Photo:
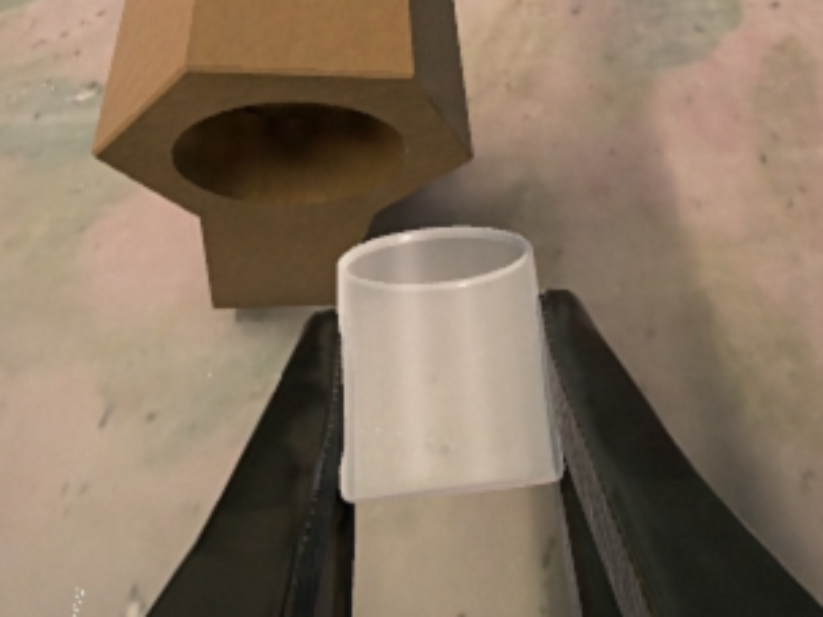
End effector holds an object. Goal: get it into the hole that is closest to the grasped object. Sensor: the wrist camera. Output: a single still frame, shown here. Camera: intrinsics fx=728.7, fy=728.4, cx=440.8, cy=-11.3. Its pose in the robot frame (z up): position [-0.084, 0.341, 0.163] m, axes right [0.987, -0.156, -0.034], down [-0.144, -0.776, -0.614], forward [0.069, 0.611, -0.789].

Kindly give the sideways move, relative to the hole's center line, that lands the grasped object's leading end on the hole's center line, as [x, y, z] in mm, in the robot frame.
[-18.0, 1.2, 6.1]
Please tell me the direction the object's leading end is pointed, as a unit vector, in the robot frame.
[0.07, 1.00, 0.04]
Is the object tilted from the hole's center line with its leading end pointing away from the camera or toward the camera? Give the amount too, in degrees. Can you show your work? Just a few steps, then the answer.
If it were straight, the object would be seen about 72° from end-on
It's seen about 74° from end-on
Its rear end leans 74 - 72 = 2° away from the camera, so its leading end points toward the camera
Answer: Toward, 2 degrees
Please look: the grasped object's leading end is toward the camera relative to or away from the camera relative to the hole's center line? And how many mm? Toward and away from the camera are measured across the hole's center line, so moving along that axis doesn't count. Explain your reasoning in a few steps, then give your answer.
Leading end at [435, 258], hole at [292, 159]
Gap along the axis ≈ 13.2 mm
Pushed straight in, it lands at [427, 165]
Its miss has a component of 12.8 px away from the camera
Scale that way ≈ 3.12 px/mm
Offset = 12.8 / 3.12 = 4.1 mm
Answer: Away, 4.1 mm
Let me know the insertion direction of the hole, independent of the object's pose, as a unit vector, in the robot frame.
[0.07, 1.00, 0.00]
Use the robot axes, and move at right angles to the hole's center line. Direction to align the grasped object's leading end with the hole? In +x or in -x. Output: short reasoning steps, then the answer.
Move right ≈ -18.6 mm, along [0.99, -0.07, -0.11]
Move away from the camera ≈ -4.1 mm, along [-0.11, 0.01, -0.99]
x: -18.6 × 0.99 + -4.1 × -0.11 = -18.0 mm
Answer: -x
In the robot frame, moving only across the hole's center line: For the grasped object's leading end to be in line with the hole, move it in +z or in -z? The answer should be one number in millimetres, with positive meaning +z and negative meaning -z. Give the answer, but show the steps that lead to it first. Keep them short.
Move right ≈ -18.6 mm, along [0.99, -0.07, -0.11]
Move away from the camera ≈ -4.1 mm, along [-0.11, 0.01, -0.99]
z: -18.6 × -0.11 + -4.1 × -0.99 = 6.1 mm
Answer: 6.1
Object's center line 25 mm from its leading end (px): [453, 487]
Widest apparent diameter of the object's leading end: 194 px
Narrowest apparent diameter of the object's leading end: 56 px
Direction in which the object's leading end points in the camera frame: [-0.08, -0.81, 0.59]
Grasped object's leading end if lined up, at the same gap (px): [288, 257]
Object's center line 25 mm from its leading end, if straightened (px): [454, 486]
